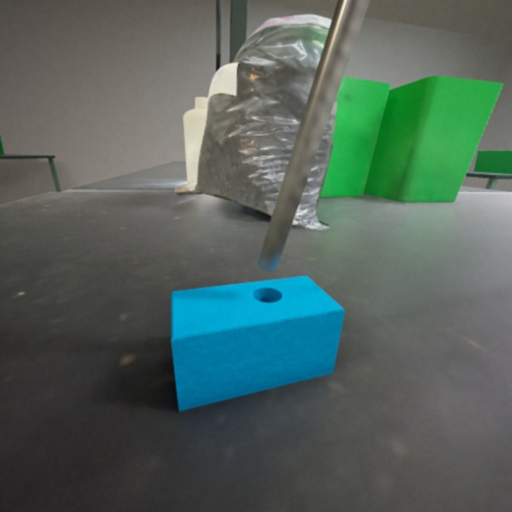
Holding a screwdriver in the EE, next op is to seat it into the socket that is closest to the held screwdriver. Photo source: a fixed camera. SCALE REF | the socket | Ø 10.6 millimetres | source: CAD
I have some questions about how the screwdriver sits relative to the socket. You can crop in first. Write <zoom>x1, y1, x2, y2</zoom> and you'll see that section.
<zoom>190, 130, 370, 310</zoom>
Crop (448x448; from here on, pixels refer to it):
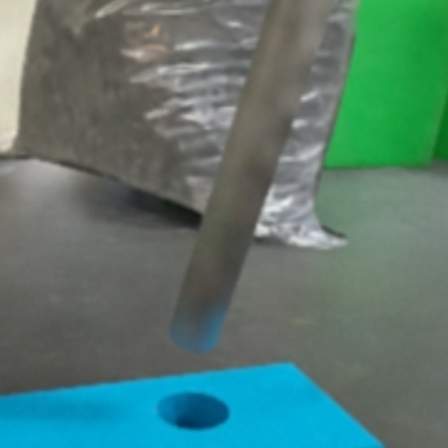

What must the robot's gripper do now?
Swing the screwdriver's rear end 13° to the left and 4° away from the viewer, pivoting on its bottom. Move the screwdriver 2 mm away from the viewer. Then guide it straight in.

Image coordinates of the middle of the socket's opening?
(192, 410)

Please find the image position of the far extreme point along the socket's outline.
(193, 391)

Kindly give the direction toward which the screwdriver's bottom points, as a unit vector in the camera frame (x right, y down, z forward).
[-0.26, 0.86, 0.43]

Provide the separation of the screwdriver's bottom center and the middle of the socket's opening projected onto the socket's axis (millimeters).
12

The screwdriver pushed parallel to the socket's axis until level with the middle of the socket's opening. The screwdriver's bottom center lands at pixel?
(186, 418)

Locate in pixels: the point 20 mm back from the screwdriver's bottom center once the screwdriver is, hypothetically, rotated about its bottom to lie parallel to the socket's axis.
(198, 190)
